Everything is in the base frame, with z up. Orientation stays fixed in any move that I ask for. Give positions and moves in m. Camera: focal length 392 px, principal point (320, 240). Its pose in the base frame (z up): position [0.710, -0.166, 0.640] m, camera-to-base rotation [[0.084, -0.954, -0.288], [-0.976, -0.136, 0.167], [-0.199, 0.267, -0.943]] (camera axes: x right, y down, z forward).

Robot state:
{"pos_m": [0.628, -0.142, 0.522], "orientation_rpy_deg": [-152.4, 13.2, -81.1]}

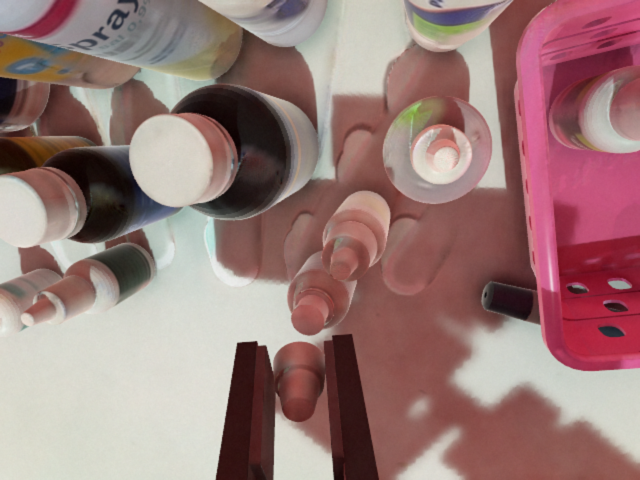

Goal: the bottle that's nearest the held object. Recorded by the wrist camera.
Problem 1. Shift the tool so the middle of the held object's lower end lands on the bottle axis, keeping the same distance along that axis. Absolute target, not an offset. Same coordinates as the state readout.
[0.635, -0.139, 0.522]

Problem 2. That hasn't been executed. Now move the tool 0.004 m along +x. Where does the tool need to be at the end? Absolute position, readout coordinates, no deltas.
[0.632, -0.142, 0.522]
